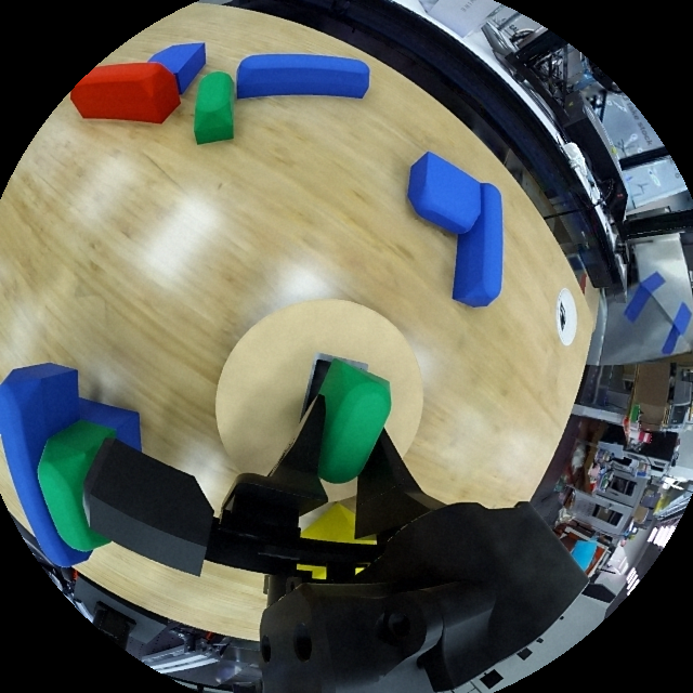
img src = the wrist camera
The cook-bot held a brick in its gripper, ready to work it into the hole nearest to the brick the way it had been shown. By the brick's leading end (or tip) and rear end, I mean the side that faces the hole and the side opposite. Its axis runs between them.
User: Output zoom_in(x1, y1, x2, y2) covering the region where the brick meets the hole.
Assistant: zoom_in(260, 300, 430, 470)
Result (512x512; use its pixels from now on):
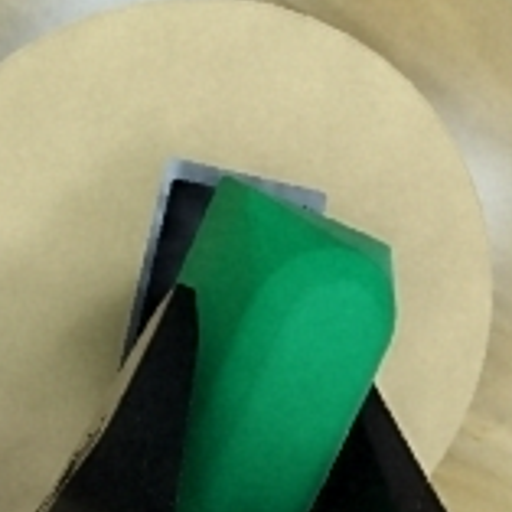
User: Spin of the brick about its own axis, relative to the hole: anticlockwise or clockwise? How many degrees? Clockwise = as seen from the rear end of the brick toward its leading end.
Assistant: Clockwise, 10°
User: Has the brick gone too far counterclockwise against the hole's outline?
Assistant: No
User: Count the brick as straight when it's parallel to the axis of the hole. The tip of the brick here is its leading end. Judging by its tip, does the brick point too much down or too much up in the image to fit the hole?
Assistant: up
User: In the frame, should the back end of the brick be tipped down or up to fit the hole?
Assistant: up
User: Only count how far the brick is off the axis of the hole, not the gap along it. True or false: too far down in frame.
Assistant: False
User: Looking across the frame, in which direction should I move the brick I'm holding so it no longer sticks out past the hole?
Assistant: To the left.
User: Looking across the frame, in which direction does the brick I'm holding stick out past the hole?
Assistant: To the right.
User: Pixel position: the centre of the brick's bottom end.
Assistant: (229, 342)
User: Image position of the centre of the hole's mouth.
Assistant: (211, 339)
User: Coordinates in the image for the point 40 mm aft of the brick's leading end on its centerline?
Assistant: (293, 421)
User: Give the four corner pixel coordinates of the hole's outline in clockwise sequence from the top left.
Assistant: (172, 177), (316, 209), (248, 479), (108, 464)
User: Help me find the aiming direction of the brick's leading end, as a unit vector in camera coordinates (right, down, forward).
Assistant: [-0.29, -0.09, 0.95]
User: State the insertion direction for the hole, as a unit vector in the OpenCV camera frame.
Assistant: [-0.32, -0.06, 0.95]
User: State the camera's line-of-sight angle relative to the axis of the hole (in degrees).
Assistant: 23°
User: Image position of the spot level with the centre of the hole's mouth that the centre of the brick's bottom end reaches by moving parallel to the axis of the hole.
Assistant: (218, 330)
